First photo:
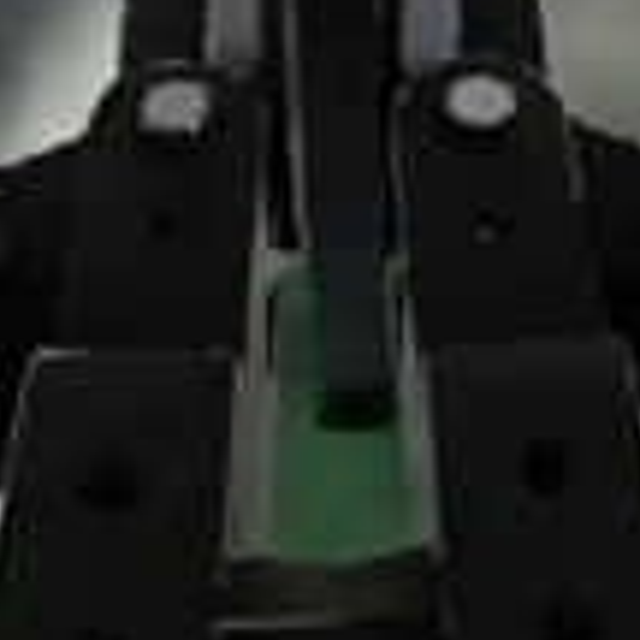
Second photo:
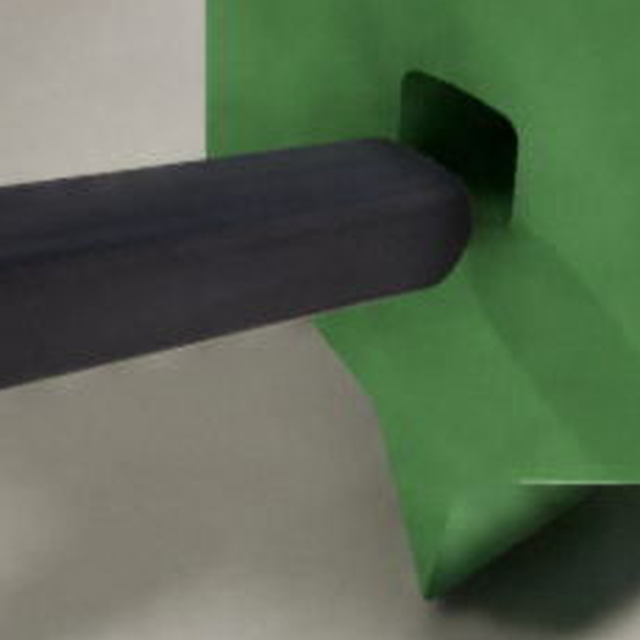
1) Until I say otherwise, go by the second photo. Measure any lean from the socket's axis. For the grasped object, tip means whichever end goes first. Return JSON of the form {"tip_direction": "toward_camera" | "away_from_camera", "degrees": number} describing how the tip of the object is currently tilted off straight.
{"tip_direction": "away_from_camera", "degrees": 6.8}

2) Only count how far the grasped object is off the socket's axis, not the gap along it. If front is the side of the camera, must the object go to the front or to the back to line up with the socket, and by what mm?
To the front, 2.2 mm.

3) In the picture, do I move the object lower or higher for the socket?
Move it higher in the picture.

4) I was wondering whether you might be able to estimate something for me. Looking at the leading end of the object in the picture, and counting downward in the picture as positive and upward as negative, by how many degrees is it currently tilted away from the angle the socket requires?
+9.5°
